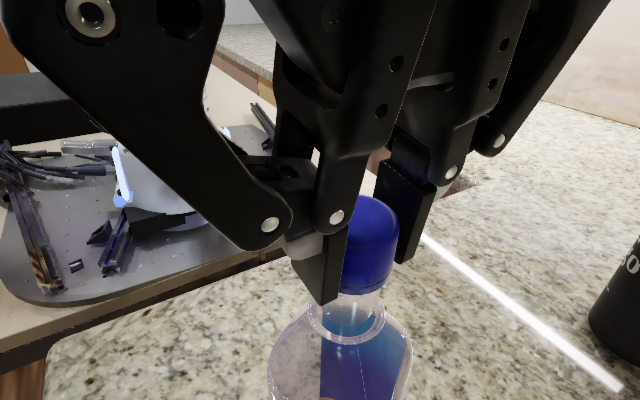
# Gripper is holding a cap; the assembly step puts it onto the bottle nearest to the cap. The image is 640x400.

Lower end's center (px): [351, 262]
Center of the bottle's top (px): [349, 276]
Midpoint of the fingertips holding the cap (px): [350, 262]
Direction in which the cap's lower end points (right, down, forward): [-0.02, 0.79, 0.61]
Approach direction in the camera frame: [-0.02, 0.84, 0.54]
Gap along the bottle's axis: 0.73 cm
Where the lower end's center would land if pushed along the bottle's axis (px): [350, 276]
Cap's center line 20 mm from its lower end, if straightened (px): [355, 220]

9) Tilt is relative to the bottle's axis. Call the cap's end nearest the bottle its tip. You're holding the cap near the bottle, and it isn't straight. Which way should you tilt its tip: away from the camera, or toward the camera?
toward

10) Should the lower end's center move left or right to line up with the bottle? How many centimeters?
Left, 0.04 cm
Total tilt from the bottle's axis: 5°
